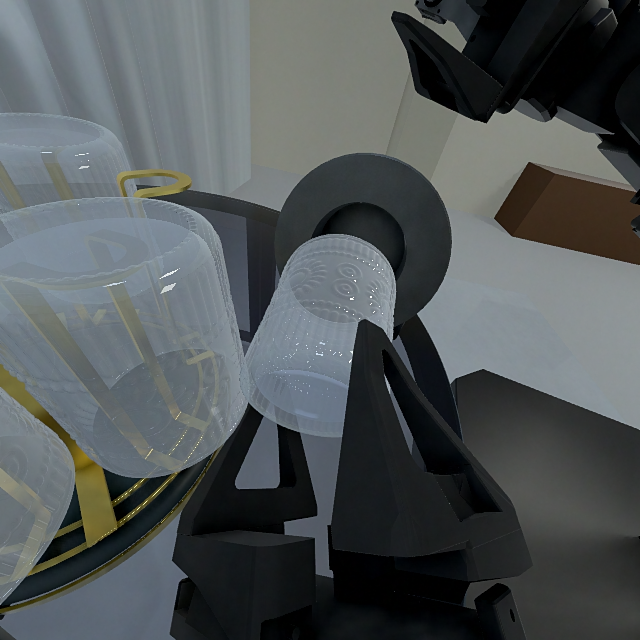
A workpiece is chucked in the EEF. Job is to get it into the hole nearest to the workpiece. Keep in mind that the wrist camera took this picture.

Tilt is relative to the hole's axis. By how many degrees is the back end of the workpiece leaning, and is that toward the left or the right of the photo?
2°, toward the right.

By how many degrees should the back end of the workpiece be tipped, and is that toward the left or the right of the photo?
2°, toward the left.

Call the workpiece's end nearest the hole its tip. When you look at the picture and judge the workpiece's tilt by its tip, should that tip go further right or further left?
The tip should go further right.

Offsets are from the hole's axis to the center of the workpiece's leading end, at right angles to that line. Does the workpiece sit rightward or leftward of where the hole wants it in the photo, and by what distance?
Leftward, 5.8 mm

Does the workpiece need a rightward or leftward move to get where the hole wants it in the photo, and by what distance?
Rightward, 5.8 mm

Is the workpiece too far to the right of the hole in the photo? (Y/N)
N

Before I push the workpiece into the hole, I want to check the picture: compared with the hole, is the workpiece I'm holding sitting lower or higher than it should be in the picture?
lower

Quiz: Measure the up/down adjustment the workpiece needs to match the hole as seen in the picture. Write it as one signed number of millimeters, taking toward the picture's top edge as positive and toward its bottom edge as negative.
+13.7 mm

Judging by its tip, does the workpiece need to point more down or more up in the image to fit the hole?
down

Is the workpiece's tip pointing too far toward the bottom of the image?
No
